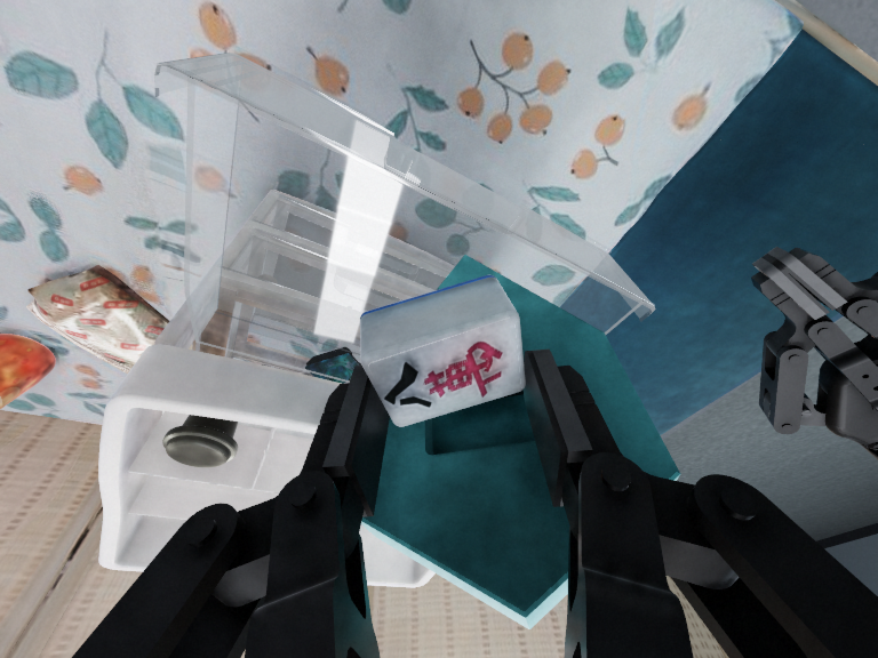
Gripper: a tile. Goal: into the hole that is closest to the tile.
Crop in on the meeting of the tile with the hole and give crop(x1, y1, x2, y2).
crop(320, 240, 660, 580)
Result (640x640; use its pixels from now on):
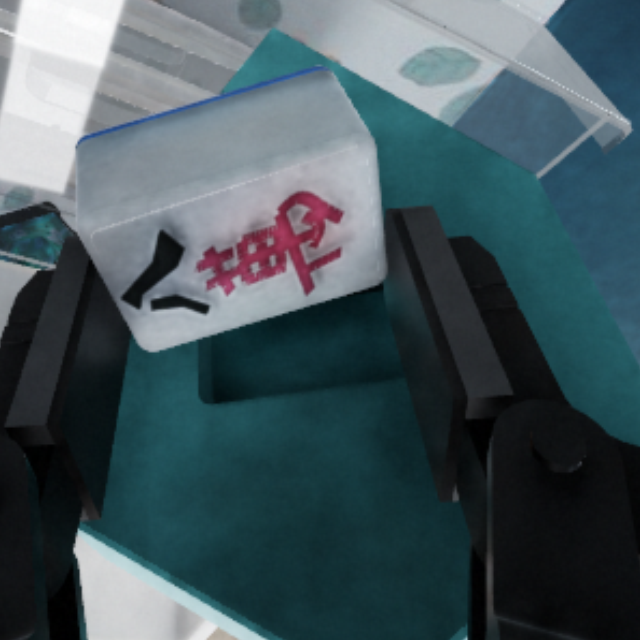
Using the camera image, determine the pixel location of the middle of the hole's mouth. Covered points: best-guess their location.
(322,322)
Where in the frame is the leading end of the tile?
(253,275)
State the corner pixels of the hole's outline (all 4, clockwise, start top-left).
(197,285), (434,247), (475,368), (198,406)
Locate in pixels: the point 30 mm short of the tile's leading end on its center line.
(216,152)
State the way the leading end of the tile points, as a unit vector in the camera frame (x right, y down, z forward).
[0.22, 0.73, 0.65]
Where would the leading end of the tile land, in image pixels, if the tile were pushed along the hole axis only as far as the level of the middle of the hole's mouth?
(266,315)
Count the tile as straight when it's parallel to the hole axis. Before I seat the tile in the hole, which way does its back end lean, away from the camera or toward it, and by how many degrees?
Away from the camera, by 2.4 degrees.
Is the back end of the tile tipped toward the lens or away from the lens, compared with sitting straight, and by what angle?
Away from the lens, 2.4°
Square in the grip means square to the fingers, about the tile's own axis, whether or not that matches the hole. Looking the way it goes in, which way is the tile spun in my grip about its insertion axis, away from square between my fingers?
Counterclockwise
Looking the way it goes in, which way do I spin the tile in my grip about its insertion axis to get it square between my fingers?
Clockwise
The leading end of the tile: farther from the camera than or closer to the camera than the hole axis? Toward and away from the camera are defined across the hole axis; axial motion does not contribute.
Farther
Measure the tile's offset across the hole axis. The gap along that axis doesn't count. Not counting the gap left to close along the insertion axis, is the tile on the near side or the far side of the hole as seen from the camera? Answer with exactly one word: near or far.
far
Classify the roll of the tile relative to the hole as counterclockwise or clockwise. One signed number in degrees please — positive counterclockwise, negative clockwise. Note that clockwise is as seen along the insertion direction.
+9.5
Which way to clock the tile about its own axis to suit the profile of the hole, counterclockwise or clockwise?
Clockwise
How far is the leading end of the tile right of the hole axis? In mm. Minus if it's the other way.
-10.0
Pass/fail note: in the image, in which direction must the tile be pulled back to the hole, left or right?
Right
